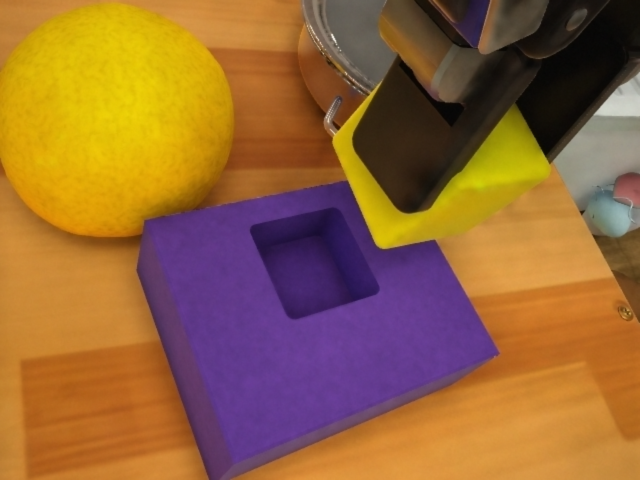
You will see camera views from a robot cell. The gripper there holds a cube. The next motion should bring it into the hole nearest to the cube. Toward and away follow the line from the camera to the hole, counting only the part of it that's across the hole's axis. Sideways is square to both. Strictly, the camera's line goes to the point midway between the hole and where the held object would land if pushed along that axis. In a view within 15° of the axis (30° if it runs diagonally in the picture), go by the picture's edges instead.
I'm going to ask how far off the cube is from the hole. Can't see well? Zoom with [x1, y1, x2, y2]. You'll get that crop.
[170, 80, 530, 440]
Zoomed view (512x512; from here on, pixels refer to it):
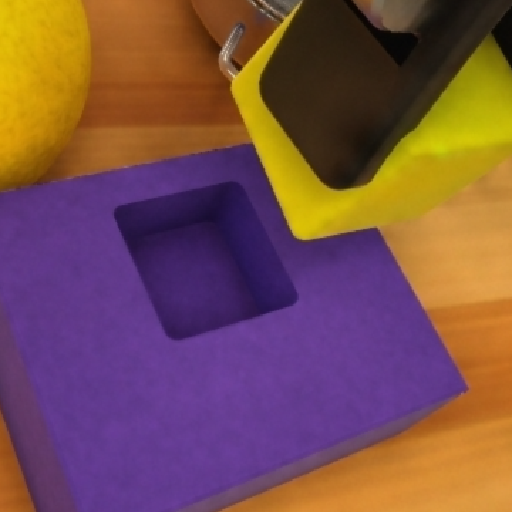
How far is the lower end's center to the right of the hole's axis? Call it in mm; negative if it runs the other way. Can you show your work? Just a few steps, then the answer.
Lower end at [324, 154], hole at [206, 255]
Gap along the axis ≈ 38.8 mm
Pushed straight in, it lands at [243, 265]
Its miss has a component of 35.5 px to the right
Scale that way ≈ 5.0 px/mm
Offset = 35.5 / 5.0 = 7.1 mm
Final answer: 7.1
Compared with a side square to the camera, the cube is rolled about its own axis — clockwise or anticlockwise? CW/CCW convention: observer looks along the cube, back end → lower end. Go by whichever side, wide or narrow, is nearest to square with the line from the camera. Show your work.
Across its lower end, its midline runs from [290, 81] to [359, 232]
Square to the camera, that would run from [266, 89] to [382, 220]
So it's rolled about 24° clockwise
Final answer: clockwise
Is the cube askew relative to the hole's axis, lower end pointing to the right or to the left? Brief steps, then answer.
Lower end at [324, 154]
10 mm back along its center line: [360, 122]
If it were straight, that would be at [351, 118]
The difference has a component of 10.7 px to the right
At about 6.41 px/mm, that's 10.7 / 6.41 = 1.7 mm
Its back end leans asin(1.7 / 10) = 10° that way, so its lower end points to the left
Final answer: left
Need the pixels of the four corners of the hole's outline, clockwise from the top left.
[109, 207], [239, 179], [302, 302], [169, 343]
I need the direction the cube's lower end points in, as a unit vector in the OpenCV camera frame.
[-0.47, 0.44, 0.77]
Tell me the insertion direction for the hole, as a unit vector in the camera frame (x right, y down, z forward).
[-0.32, 0.51, 0.80]
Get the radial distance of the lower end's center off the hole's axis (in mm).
7.7
